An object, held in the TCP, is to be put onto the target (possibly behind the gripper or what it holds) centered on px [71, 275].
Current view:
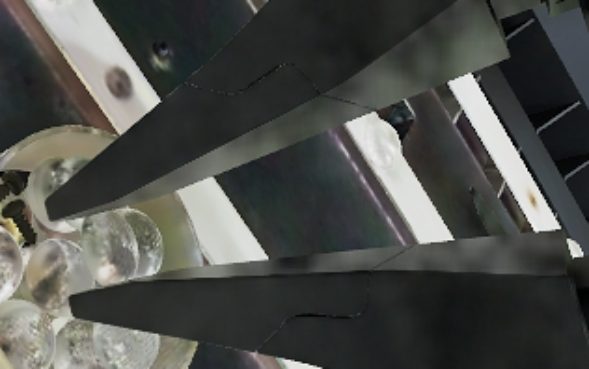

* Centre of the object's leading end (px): (104, 249)
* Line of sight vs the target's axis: 38°
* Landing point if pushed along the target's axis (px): (77, 256)

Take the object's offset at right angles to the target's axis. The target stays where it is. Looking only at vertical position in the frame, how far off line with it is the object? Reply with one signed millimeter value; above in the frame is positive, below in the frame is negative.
+3.2 mm

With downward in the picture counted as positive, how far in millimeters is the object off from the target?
-3.2 mm

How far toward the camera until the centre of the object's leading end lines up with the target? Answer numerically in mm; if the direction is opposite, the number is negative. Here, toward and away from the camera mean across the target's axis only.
2.7

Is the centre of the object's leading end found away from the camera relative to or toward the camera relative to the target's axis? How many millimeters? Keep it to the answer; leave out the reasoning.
Away, 2.7 mm

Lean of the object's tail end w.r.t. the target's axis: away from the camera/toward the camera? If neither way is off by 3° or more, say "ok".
Away

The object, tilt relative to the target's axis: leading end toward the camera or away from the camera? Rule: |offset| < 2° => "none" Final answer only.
Toward
